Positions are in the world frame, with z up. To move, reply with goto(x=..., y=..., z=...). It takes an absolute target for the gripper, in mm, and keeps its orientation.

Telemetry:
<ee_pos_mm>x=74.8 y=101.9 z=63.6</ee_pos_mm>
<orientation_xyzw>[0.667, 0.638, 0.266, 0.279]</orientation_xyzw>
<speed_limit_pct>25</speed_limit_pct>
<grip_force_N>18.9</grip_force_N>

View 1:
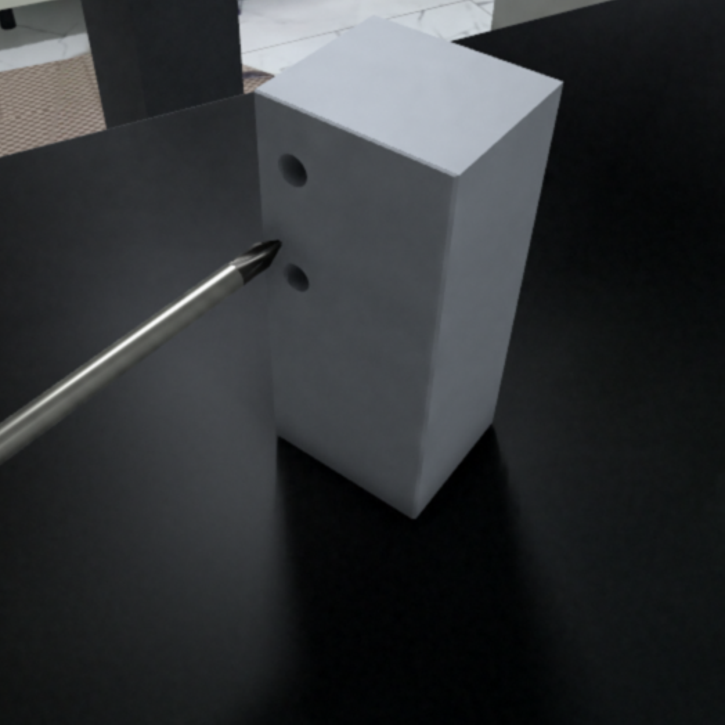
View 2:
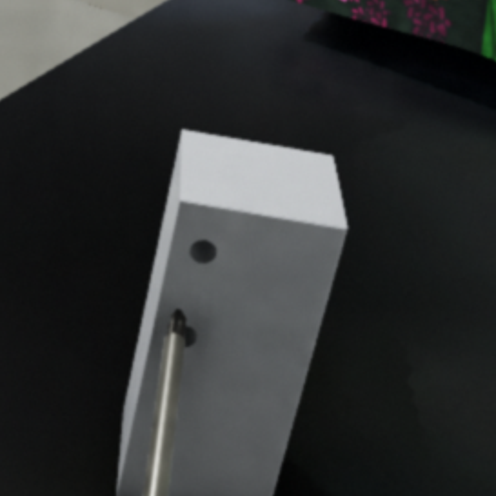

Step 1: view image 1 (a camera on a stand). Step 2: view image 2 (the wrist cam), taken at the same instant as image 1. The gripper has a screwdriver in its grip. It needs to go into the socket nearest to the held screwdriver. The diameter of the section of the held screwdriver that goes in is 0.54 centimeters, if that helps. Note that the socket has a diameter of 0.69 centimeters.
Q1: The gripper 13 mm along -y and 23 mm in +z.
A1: goto(x=74.8, y=88.9, z=86.6)
